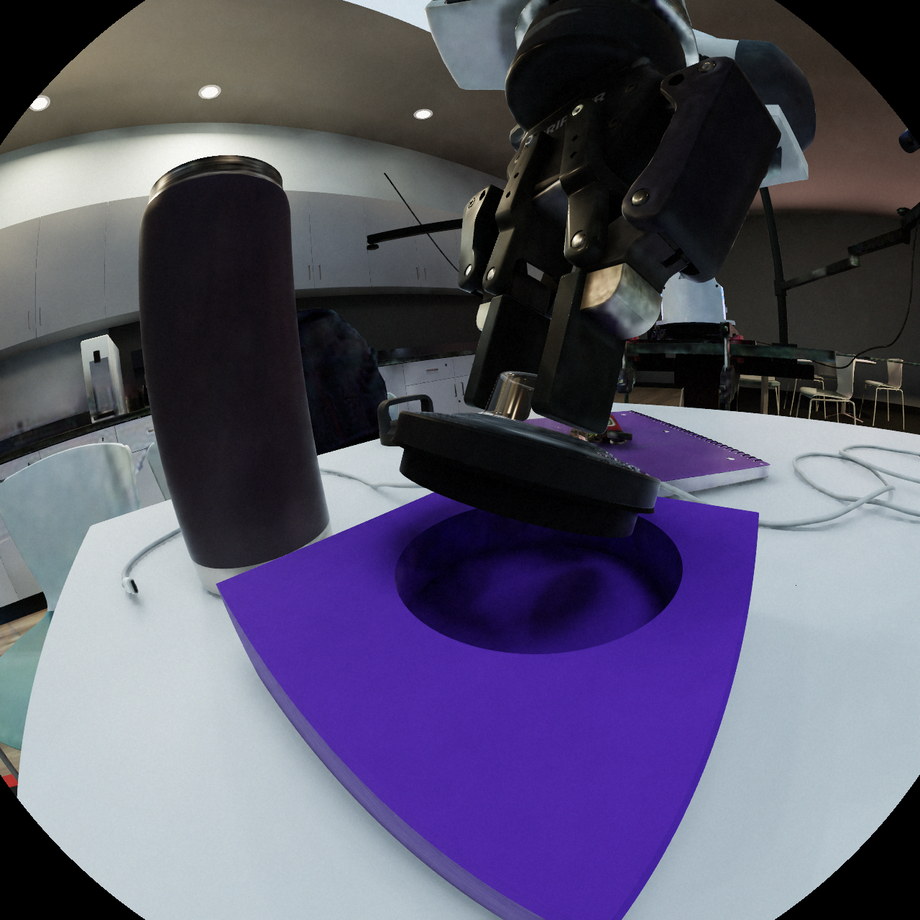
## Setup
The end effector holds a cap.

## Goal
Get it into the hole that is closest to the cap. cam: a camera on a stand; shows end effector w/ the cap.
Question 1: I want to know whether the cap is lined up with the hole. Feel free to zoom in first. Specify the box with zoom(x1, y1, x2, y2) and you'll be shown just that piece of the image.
zoom(350, 350, 920, 920)
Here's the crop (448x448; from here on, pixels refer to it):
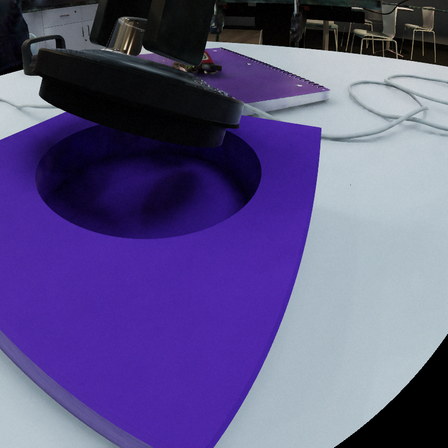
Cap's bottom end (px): [131, 115]
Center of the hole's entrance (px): [148, 159]
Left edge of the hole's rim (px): [39, 161]
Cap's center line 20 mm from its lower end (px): [145, 62]
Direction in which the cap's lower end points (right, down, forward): [-0.25, 0.97, 0.08]
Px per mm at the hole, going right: 2.7
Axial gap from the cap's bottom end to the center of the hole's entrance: 15 mm
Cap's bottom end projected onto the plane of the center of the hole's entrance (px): [132, 150]

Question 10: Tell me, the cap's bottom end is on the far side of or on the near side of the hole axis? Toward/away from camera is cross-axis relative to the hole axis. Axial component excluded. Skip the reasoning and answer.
Far side

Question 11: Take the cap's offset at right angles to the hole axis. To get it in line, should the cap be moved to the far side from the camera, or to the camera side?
To the camera side, 8 mm.

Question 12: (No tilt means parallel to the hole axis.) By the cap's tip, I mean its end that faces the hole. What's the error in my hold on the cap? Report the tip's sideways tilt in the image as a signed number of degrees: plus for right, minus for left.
-18°

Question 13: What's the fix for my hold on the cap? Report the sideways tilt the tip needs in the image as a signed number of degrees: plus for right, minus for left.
18°

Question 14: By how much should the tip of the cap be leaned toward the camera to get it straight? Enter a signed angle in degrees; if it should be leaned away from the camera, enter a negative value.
-14°

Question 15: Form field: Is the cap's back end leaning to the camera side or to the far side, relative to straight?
The back end leans 14° to the far side.

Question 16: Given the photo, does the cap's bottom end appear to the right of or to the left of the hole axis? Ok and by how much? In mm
Left, 6 mm

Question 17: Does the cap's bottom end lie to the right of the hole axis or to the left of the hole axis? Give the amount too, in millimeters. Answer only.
Left, 6 mm
